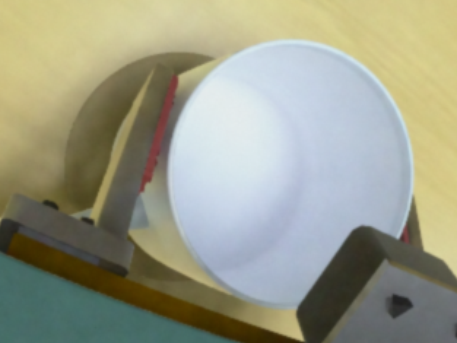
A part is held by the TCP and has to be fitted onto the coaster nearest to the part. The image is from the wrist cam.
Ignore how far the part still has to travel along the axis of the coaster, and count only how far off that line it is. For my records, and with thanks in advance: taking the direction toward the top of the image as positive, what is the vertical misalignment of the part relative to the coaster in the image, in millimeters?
-1.7 mm
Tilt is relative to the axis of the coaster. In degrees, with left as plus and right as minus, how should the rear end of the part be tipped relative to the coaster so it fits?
+3°
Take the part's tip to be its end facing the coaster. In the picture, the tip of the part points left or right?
left
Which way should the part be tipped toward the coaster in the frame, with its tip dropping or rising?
rising
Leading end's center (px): (209,173)
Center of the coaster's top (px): (181,168)
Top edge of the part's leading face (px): (206,73)
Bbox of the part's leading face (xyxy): [109, 73, 300, 273]
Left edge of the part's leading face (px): (109,177)
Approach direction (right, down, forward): [-0.38, -0.10, 0.92]
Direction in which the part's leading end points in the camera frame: [-0.43, 0.00, 0.90]
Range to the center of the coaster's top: 25.2 cm
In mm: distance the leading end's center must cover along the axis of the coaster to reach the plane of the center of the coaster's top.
Can't tell exactly when looking along the axis: about 0 to 11 mm. A look from the side would settle it.
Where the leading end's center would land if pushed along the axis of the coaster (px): (206,171)
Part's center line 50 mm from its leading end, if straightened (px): (243,188)
